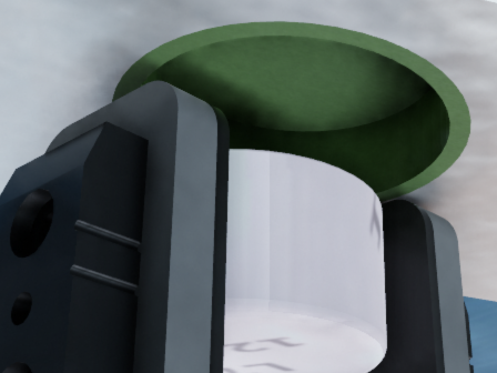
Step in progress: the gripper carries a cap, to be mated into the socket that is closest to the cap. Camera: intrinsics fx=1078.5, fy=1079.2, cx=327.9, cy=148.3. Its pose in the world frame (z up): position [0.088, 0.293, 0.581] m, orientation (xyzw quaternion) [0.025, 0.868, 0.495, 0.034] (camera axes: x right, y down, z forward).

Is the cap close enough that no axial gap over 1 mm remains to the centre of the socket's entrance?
no
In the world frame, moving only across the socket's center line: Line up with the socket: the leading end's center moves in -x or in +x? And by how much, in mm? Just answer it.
-x, 6 mm
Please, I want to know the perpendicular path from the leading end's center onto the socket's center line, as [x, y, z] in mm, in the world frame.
[-6.3, -8.0, 0.0]
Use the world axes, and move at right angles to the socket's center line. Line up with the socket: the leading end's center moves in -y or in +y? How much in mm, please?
-y, 8 mm
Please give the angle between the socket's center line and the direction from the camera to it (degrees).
59°
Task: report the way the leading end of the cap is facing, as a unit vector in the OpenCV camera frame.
[0.00, -0.89, 0.46]
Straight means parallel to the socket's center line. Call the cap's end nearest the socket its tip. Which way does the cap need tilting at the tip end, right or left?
Right
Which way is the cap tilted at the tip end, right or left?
Left
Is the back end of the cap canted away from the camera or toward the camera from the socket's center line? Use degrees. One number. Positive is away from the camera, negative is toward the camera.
3
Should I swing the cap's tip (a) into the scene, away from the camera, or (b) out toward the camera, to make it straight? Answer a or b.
a
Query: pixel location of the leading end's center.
(241, 211)
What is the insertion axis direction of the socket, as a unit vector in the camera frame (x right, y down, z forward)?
[0.03, -0.86, 0.51]
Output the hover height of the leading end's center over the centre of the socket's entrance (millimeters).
6 mm
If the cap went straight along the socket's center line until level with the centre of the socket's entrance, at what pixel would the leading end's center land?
(245, 166)
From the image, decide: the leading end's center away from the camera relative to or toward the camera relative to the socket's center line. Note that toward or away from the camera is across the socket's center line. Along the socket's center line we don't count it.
away
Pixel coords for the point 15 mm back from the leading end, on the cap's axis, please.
(237, 339)
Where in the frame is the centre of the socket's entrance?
(291, 129)
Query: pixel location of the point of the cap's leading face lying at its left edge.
(99, 207)
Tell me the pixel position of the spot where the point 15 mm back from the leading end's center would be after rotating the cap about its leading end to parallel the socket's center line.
(230, 336)
